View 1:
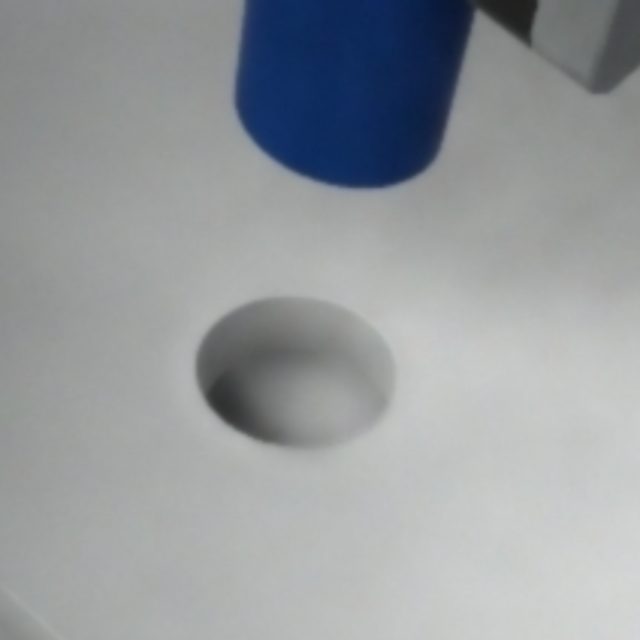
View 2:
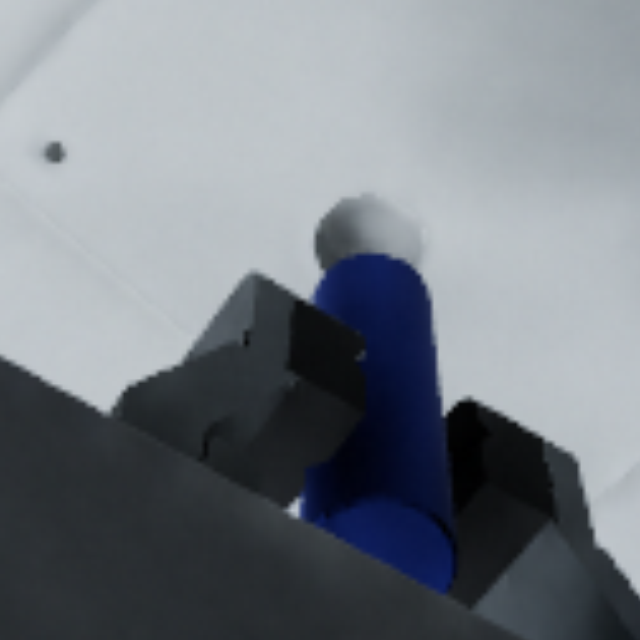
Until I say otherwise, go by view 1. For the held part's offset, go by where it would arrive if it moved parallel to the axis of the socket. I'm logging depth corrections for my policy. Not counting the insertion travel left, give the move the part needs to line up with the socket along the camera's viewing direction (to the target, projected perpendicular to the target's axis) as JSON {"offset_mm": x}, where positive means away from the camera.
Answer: {"offset_mm": -4.8}
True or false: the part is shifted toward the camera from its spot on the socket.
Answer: False
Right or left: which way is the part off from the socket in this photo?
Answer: It's off to the right.
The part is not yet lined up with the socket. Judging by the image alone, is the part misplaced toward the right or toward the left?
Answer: Toward the right
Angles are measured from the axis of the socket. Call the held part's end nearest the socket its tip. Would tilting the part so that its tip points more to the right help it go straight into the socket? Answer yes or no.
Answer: yes
